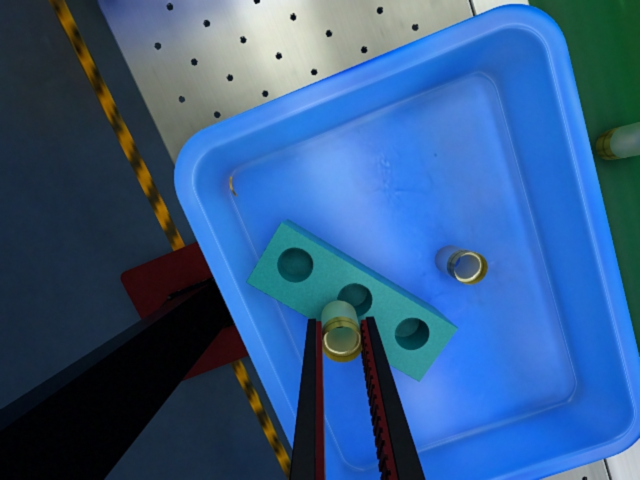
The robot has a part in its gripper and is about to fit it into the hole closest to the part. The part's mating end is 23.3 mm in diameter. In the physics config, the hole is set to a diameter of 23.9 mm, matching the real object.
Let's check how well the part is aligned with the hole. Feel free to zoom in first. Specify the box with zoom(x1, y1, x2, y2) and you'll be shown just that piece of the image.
zoom(290, 270, 400, 380)
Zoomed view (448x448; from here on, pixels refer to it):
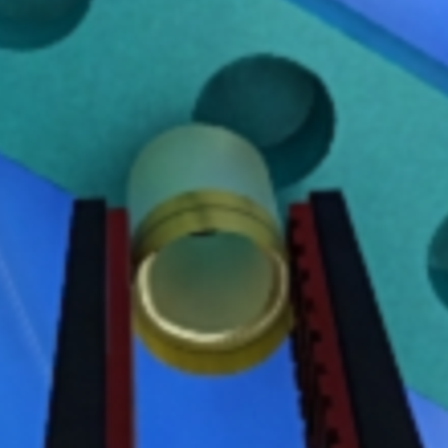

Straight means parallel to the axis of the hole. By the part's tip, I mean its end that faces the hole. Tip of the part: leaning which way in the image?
Right

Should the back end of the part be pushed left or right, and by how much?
Right, 2°

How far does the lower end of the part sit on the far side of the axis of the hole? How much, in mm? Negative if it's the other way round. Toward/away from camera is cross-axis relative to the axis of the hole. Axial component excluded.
7

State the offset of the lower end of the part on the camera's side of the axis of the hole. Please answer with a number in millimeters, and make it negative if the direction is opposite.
-7

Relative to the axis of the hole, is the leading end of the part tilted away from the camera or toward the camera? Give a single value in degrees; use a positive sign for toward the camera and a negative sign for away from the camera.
6

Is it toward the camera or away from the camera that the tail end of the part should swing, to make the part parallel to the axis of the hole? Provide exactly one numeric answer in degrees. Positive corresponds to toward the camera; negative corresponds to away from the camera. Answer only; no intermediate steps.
6

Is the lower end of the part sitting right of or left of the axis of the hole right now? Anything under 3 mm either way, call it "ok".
left

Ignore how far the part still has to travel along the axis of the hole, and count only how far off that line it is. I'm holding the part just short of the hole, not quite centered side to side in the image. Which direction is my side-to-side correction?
Rightward.
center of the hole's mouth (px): [263, 123]
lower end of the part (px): [198, 187]
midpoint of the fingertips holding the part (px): [209, 265]
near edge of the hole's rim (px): [246, 55]
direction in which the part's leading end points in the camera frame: [0.01, -0.24, 0.97]
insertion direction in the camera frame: [0.00, -0.13, 0.99]
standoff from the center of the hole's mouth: 3 mm
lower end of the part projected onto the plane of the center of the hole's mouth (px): [197, 180]
